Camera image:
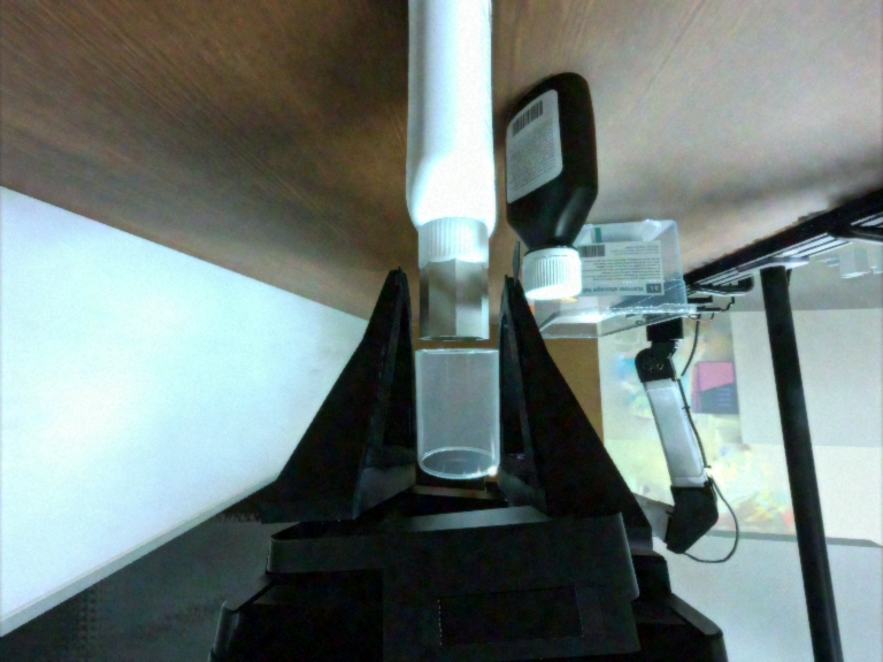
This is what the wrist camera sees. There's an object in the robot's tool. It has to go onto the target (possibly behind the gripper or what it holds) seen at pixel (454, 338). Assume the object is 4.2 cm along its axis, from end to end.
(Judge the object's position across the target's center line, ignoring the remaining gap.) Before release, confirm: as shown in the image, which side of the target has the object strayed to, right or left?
Right
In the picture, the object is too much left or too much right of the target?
Too much right
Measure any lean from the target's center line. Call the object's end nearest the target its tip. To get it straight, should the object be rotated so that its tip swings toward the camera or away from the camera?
Away from the camera
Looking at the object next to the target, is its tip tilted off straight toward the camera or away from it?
Its tip is tilted off toward the camera.
